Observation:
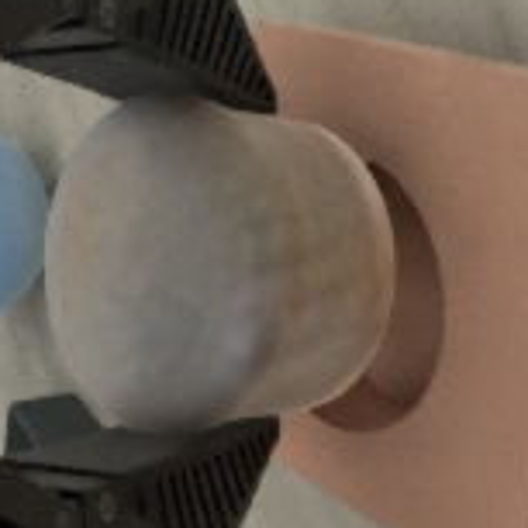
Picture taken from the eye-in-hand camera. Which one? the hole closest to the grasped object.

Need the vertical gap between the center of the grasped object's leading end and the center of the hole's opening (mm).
16 mm
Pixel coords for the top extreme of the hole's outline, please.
(317, 151)
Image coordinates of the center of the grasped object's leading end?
(281, 265)
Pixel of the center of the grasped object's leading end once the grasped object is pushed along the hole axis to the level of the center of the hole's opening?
(334, 259)
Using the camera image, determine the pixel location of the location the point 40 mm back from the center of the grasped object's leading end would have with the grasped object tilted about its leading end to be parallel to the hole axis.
(127, 284)
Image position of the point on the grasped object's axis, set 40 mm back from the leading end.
(143, 263)
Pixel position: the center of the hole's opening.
(337, 293)
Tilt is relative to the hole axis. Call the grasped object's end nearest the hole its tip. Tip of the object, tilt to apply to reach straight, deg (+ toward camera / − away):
9.4°
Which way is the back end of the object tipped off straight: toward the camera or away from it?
The back end is tipped toward the camera.
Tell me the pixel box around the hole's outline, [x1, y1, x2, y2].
[250, 149, 444, 432]
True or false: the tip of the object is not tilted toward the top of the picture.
True
